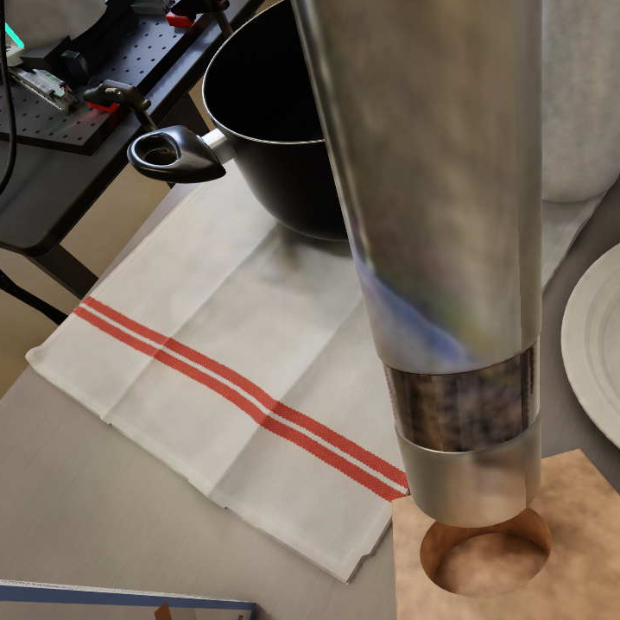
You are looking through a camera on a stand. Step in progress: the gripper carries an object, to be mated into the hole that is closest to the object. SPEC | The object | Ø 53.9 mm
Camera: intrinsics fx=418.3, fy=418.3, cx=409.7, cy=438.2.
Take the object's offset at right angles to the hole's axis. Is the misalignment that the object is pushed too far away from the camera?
Yes
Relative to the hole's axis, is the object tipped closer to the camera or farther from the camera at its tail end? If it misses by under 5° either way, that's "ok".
closer
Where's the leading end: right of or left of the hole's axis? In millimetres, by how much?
2.9 mm right
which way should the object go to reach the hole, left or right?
left
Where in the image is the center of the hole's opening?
(482, 541)
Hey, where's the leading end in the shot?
(473, 480)
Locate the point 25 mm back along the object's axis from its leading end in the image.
(467, 432)
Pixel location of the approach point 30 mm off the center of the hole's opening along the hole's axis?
(468, 488)
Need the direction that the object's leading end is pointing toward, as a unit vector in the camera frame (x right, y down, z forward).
[0.18, 0.80, 0.57]
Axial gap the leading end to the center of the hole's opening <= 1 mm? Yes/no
no
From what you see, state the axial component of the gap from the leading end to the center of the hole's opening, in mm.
27.3
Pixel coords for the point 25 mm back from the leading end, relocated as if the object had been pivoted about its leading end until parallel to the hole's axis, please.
(460, 429)
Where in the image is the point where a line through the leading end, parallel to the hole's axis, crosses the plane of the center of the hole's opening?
(486, 528)
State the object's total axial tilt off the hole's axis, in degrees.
8
